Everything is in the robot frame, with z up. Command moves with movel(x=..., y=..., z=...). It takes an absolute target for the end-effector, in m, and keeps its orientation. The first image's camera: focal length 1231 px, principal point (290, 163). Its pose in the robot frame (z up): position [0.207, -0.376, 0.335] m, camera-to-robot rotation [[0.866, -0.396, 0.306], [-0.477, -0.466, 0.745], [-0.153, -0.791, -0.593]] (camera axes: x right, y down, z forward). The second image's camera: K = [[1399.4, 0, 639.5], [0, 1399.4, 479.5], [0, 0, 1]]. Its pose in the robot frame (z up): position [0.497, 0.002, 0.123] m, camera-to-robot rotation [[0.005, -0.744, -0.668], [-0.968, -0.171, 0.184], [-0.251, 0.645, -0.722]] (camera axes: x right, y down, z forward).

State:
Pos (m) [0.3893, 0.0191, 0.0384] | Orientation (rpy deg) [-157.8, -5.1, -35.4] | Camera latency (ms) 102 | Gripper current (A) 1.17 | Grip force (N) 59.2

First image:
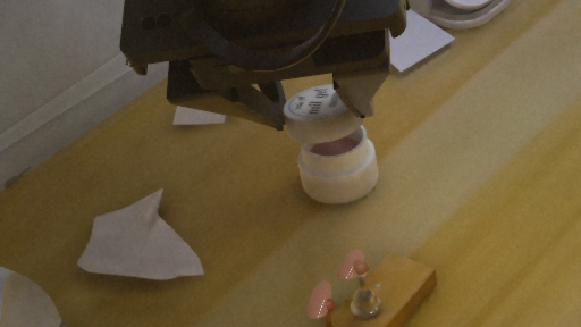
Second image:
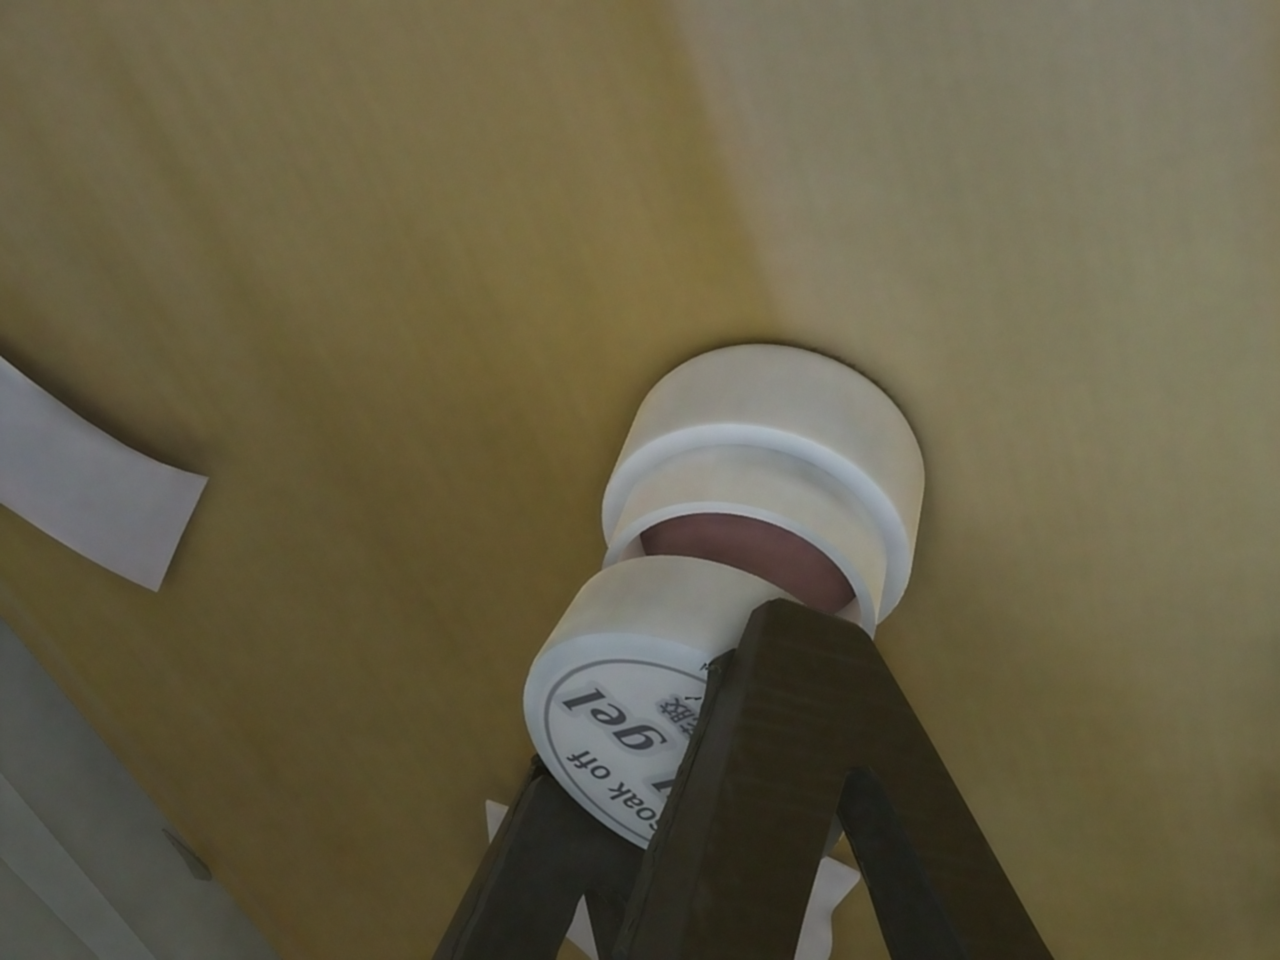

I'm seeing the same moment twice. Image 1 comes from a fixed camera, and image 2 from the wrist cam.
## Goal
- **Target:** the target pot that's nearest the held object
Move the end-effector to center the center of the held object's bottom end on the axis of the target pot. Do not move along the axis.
movel(x=0.3918, y=0.0193, z=0.0384)
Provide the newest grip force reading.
59.2 N
